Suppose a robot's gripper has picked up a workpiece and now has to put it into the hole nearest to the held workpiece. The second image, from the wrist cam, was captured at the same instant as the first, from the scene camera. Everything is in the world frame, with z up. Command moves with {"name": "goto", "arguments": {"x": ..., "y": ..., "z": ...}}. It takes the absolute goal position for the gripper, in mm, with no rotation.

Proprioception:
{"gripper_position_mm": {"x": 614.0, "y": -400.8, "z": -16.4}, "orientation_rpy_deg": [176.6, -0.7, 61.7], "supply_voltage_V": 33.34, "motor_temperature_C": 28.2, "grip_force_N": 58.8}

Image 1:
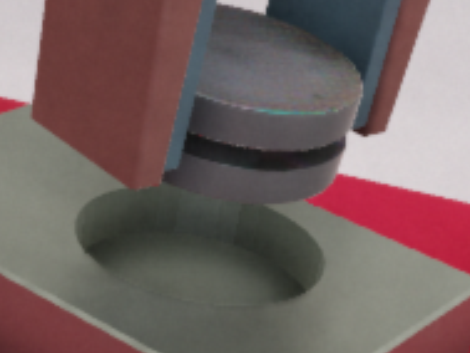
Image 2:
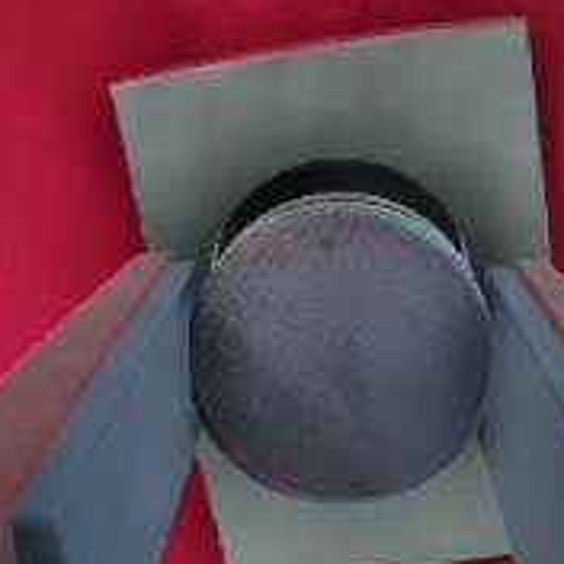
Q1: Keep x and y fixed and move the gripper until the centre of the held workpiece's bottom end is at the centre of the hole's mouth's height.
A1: {"name": "goto", "arguments": {"x": 614.0, "y": -400.8, "z": -31.1}}
